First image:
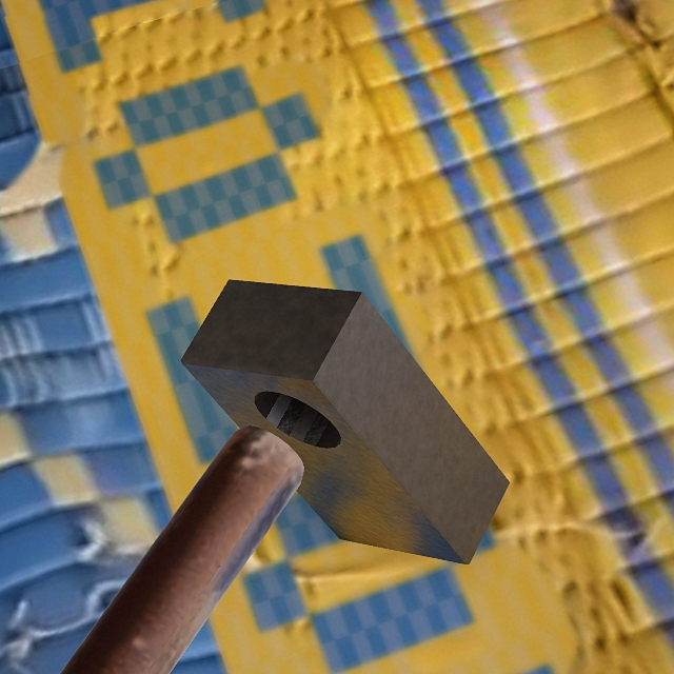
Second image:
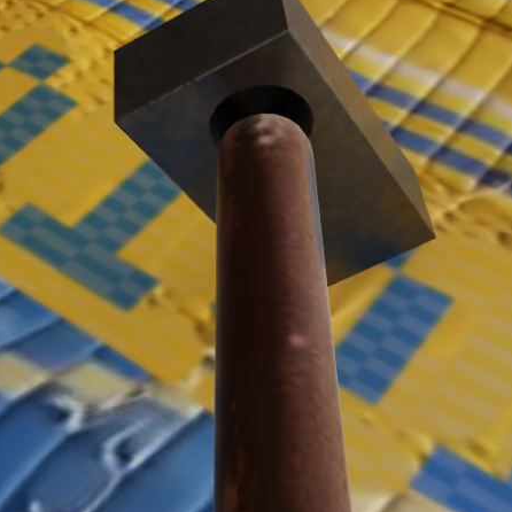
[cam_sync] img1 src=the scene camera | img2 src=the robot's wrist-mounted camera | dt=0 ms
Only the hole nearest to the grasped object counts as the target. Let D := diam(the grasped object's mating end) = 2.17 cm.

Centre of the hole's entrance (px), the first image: (297, 420)
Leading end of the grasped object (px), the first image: (271, 451)
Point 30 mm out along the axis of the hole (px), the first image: (244, 514)
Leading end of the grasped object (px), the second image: (264, 147)
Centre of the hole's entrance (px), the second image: (261, 126)
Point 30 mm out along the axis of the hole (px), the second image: (276, 215)
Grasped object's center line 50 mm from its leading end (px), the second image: (272, 312)
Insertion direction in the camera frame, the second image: [-0.15, -0.70, 0.70]
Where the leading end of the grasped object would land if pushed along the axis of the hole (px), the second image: (258, 111)
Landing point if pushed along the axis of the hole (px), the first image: (294, 411)
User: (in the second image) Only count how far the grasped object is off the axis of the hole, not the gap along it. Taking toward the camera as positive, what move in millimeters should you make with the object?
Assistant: -5 mm
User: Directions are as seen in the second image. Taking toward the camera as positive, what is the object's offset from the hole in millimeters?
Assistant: 5 mm
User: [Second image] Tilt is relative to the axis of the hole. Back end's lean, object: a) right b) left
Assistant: b
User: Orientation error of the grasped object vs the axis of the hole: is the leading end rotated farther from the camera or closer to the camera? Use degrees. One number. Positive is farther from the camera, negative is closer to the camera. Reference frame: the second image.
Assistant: 4.3
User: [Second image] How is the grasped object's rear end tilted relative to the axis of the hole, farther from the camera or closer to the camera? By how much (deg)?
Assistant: Closer, 4.3 deg
